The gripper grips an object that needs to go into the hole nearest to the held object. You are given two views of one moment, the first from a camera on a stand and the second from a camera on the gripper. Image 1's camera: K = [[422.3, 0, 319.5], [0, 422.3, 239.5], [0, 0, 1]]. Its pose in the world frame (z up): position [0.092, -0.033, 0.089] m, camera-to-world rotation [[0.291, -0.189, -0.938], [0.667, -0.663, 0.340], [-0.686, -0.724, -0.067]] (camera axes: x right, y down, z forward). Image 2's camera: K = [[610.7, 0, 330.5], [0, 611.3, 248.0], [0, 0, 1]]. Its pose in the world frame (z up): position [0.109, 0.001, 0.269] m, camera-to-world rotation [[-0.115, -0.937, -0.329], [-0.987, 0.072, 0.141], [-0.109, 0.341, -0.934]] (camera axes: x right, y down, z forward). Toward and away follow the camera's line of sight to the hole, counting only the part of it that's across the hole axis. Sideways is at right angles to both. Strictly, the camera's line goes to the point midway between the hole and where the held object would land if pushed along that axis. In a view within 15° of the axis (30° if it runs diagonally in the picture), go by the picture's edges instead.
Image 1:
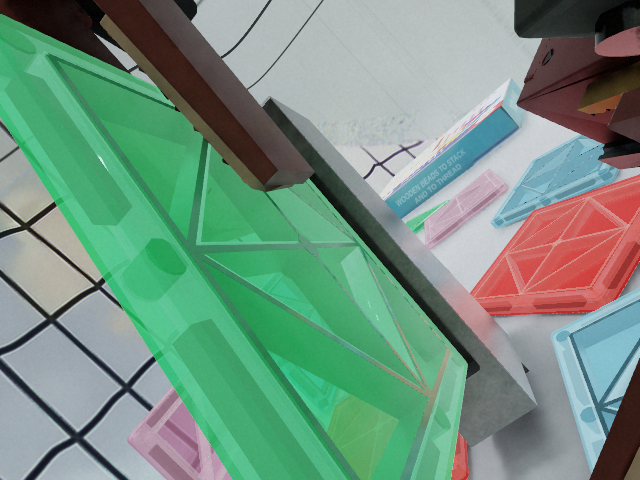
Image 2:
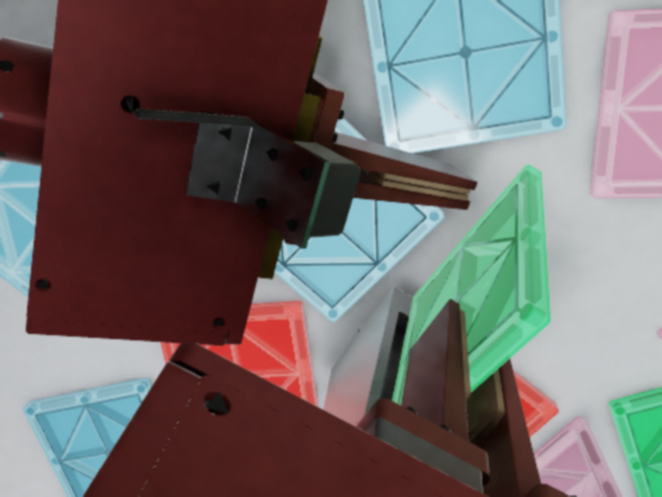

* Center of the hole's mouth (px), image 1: [374, 265]
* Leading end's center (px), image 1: [357, 251]
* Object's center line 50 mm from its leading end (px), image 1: [260, 260]
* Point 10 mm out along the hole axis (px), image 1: [367, 270]
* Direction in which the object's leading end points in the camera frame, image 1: [0.37, 0.00, 0.93]
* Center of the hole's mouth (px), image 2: [395, 378]
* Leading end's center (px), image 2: [406, 366]
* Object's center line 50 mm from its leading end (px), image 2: [487, 282]
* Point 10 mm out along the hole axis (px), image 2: [408, 362]
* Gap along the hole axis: 12 mm
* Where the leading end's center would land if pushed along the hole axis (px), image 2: [389, 385]
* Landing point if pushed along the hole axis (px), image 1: [367, 248]
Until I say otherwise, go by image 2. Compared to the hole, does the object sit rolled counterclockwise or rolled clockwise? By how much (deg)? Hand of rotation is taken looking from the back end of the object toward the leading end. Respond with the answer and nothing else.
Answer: Counterclockwise, 1 degree
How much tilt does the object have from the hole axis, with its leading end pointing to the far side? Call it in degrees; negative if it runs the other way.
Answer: +4
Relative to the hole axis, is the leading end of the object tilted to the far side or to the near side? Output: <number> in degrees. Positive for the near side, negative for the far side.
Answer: -4
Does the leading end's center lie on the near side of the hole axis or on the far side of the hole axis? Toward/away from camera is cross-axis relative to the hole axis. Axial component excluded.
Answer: Near side
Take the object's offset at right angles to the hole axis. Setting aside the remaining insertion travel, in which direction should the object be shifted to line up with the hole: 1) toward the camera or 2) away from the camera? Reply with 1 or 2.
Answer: 2
